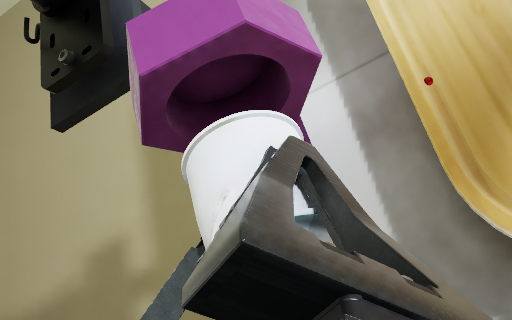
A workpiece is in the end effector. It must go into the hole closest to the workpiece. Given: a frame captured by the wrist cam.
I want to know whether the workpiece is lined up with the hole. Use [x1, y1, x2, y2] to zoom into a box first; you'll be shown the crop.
[120, 40, 340, 260]
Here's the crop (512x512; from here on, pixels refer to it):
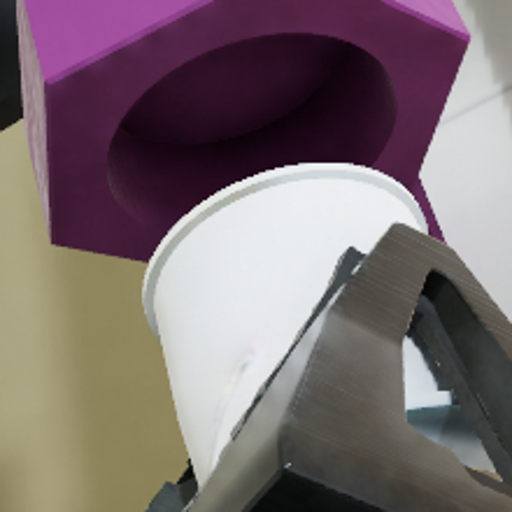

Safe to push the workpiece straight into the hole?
Not yet. Tilt the workpiece's tail end 8° to the far side, pivoting on its leading end. Shift the workpiece 2.4 mm right and 5.0 mm to the near side. Then slide it straight in.

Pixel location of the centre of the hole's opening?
(256, 146)

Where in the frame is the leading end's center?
(287, 271)

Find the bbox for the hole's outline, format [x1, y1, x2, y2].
[106, 33, 397, 238]

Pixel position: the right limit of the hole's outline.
(397, 94)

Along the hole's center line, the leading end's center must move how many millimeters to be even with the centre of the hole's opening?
22.9 mm

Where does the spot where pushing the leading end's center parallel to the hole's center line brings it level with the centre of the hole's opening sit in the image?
(249, 167)
